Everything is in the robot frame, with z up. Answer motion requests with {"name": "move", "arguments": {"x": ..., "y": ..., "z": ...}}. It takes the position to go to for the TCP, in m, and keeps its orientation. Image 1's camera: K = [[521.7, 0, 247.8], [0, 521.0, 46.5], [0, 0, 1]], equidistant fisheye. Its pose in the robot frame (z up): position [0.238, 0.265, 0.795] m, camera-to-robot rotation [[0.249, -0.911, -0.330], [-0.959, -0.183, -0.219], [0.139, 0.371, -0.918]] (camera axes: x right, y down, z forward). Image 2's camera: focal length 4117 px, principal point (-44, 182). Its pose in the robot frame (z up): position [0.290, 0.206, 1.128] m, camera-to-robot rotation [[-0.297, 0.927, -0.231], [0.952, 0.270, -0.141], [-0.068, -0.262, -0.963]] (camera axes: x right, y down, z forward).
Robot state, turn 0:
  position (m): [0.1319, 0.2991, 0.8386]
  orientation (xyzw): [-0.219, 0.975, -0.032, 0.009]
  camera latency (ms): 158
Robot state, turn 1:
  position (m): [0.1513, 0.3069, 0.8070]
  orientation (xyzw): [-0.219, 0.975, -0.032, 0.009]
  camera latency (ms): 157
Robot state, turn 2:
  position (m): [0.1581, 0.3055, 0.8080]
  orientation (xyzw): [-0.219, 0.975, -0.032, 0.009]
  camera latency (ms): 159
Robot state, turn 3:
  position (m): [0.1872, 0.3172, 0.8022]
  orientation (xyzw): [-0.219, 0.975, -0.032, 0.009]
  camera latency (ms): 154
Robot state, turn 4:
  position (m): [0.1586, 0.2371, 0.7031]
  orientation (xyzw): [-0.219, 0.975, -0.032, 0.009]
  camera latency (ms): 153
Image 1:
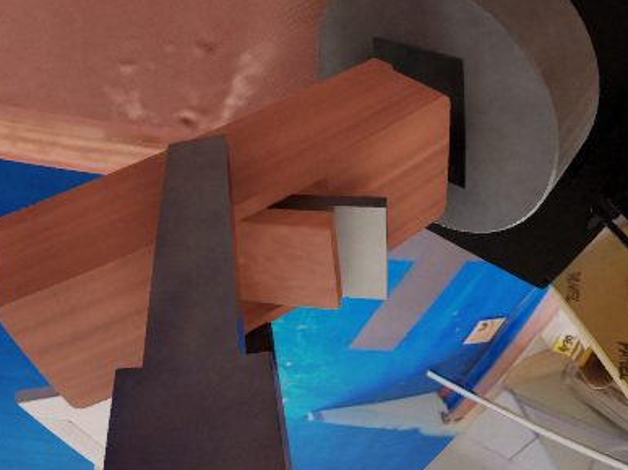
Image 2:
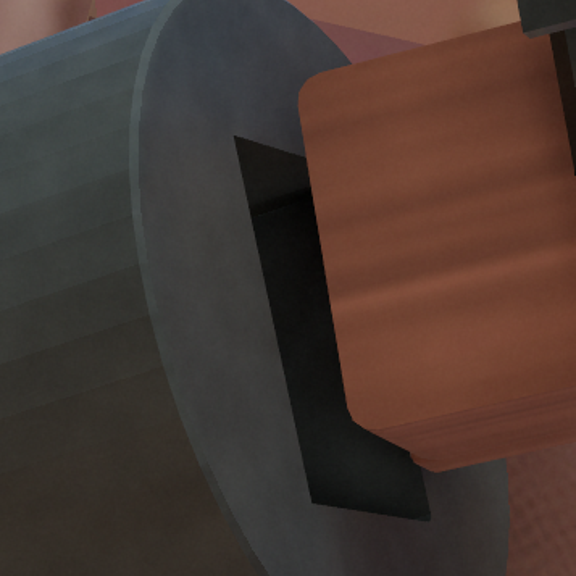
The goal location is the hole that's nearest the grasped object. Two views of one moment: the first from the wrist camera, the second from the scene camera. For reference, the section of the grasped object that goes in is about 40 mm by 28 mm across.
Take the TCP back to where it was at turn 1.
{"name": "move", "arguments": {"x": 0.1513, "y": 0.3069, "z": 0.8070}}
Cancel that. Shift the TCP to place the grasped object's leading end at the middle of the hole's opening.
{"name": "move", "arguments": {"x": 0.1645, "y": 0.2355, "z": 0.7005}}
